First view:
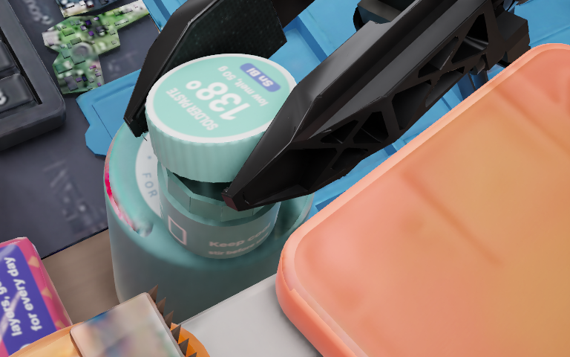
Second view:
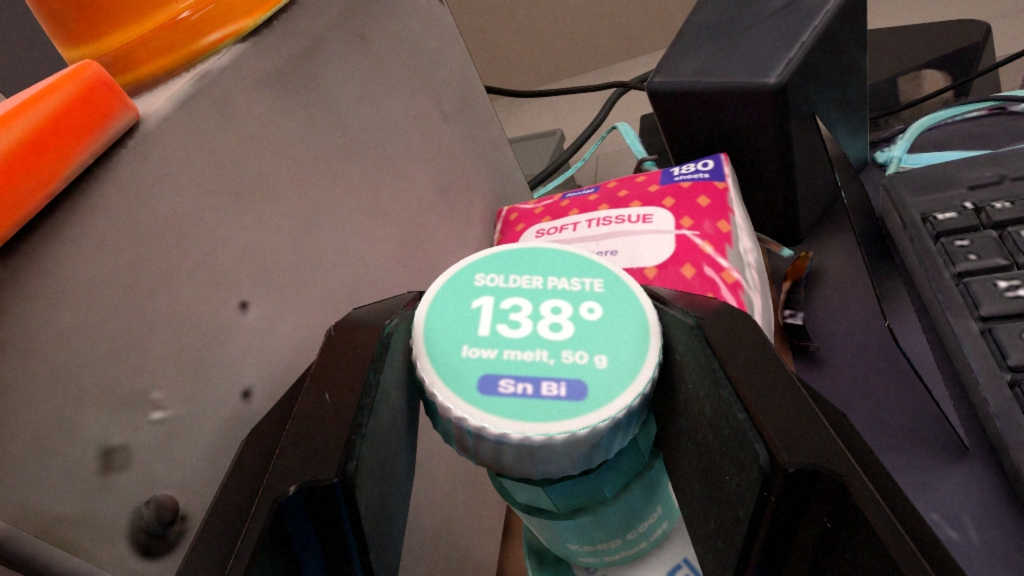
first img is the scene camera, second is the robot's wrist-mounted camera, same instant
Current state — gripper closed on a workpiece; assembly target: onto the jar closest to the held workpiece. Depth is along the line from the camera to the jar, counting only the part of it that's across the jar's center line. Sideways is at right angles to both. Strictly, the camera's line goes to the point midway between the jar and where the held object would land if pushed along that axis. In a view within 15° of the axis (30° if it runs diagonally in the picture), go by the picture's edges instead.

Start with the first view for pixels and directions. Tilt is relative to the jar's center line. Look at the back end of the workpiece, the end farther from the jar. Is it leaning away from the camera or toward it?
Away
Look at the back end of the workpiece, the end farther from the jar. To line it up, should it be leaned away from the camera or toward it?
Toward it
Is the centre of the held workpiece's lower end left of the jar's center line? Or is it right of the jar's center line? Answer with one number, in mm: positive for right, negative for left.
0.3
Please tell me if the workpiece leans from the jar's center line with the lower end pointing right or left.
Right
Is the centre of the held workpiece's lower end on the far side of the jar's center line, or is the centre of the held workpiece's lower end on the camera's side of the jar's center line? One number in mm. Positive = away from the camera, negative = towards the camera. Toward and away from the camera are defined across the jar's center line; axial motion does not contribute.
-0.2
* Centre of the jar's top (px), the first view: (224, 150)
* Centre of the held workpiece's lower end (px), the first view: (226, 134)
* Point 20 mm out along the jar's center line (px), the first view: (228, 108)
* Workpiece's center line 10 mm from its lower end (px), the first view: (222, 102)
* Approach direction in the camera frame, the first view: [-0.10, 0.49, 0.86]
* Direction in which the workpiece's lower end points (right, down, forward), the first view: [0.07, 0.76, 0.65]
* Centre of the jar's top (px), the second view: (554, 399)
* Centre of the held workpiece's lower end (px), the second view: (534, 370)
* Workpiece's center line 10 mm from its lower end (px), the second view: (535, 332)
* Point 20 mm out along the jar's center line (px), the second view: (510, 323)
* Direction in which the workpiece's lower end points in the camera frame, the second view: [0.01, 0.69, 0.73]
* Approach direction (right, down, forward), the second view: [0.38, 0.70, 0.61]
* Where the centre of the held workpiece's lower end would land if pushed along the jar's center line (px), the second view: (552, 400)
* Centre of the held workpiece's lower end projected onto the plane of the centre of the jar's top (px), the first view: (225, 151)
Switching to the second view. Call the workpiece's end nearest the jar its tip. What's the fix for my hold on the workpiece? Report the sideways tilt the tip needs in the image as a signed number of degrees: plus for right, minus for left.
18°
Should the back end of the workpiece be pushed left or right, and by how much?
Left, 18°
